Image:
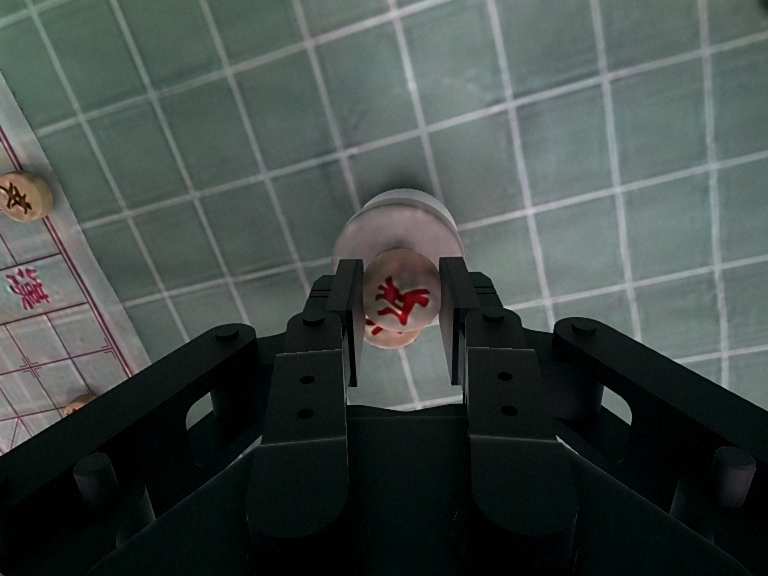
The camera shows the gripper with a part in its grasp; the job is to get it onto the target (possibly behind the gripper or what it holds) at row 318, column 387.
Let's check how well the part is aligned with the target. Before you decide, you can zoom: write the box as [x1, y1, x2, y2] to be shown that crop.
[290, 120, 540, 370]
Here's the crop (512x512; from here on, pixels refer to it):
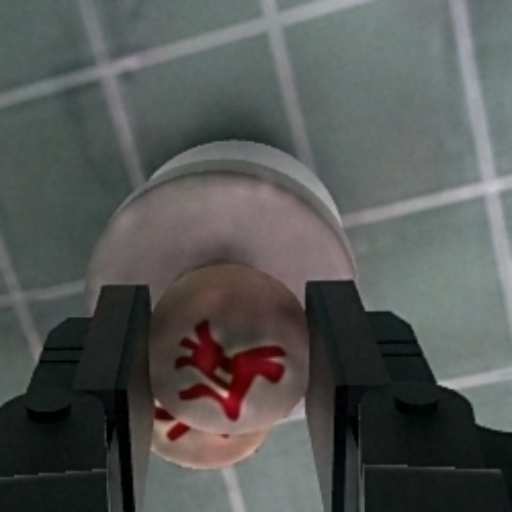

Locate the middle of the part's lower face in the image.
(228, 335)

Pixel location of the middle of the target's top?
(199, 406)

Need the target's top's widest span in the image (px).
150 px

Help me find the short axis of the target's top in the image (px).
134 px

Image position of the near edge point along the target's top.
(214, 338)

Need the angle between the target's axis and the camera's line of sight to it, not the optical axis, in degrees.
26.9°

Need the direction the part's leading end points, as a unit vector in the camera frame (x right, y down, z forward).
[0.02, -0.49, 0.87]

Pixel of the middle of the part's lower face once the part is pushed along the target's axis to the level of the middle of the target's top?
(230, 322)

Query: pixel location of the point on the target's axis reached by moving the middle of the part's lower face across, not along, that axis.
(195, 420)

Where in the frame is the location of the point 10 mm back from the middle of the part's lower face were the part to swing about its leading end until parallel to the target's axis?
(222, 361)

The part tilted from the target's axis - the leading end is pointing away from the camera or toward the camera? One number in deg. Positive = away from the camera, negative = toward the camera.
-5.0

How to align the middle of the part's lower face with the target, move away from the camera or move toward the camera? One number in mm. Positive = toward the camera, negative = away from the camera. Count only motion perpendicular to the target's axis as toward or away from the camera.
-15.7

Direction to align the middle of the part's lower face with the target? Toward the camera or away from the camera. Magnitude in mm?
away, 15.7 mm

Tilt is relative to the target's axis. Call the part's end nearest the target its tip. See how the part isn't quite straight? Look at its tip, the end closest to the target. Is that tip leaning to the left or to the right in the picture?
Left

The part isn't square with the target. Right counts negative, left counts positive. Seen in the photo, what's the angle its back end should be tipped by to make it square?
6.6°

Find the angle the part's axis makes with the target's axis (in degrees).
8.2°
